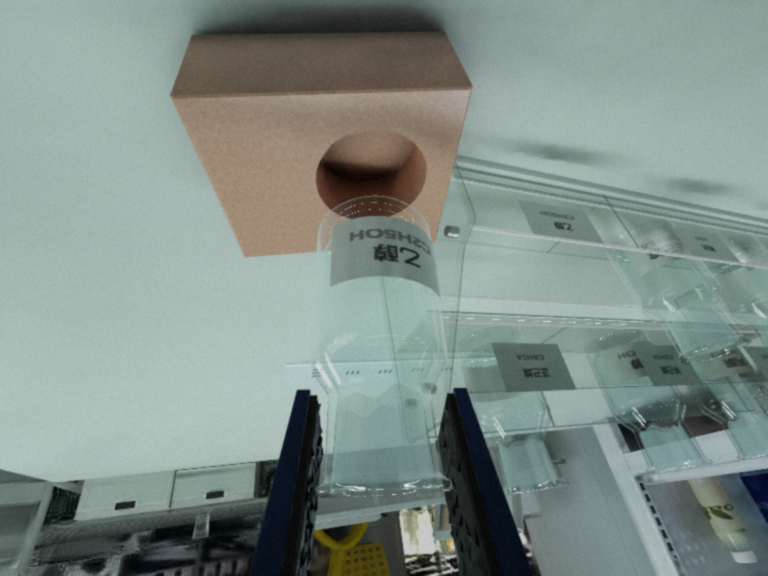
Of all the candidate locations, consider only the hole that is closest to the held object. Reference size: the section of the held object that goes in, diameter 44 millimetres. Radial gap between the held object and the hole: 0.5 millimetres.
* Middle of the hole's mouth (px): [371, 181]
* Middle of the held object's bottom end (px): [373, 235]
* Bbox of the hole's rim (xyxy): [315, 129, 426, 220]
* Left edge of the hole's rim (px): [316, 190]
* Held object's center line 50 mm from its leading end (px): [378, 354]
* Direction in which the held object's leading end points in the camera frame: [-0.04, -0.84, 0.53]
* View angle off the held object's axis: 49.2°
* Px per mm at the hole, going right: 2.5
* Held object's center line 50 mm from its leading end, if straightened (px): [391, 352]
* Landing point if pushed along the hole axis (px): [368, 199]
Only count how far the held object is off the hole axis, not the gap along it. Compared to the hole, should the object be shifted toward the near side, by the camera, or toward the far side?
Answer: Toward the near side, 9 mm.
